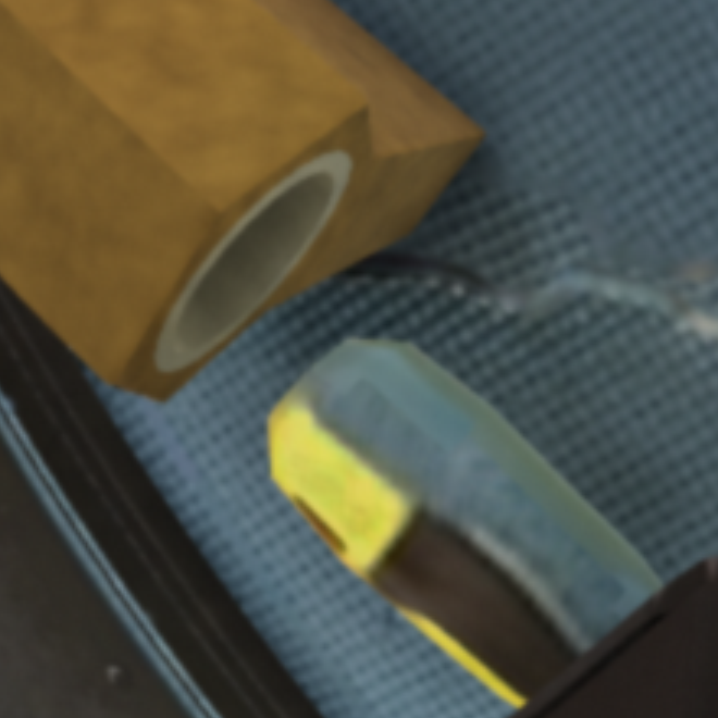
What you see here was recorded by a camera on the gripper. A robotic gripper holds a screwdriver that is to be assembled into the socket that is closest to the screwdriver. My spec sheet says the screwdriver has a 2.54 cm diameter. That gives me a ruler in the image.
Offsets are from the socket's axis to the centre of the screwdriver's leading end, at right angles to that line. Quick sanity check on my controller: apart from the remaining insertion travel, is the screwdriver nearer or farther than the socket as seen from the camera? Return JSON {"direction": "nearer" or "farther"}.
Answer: {"direction": "farther"}
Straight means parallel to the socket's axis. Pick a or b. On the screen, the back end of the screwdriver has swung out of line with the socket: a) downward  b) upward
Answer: a
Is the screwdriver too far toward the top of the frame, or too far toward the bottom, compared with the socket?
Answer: Too far toward the bottom
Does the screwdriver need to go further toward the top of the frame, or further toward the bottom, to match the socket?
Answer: Further toward the top
